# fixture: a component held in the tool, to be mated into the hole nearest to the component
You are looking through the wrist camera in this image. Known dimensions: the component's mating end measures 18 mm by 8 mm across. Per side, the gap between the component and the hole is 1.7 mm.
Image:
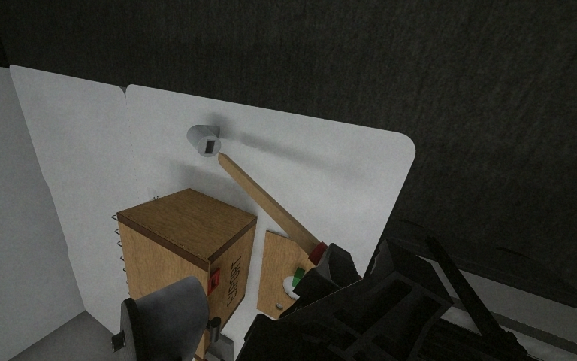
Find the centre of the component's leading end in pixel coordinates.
[218, 155]

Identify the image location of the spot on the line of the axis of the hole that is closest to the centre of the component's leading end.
[216, 153]

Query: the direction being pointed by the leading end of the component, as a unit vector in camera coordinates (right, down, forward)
[-0.68, -0.54, 0.49]

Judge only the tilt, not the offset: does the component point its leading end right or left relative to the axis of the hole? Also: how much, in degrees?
left, 1°

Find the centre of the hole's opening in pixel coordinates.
[209, 146]

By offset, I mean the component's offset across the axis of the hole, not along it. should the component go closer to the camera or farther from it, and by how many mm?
closer to the camera, 6.9 mm

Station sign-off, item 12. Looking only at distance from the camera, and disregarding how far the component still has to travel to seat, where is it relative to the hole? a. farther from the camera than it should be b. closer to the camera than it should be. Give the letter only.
a

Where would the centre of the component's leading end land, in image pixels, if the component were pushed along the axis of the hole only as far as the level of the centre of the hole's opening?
[212, 149]

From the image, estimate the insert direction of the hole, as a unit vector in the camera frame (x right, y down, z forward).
[-0.67, -0.55, 0.49]
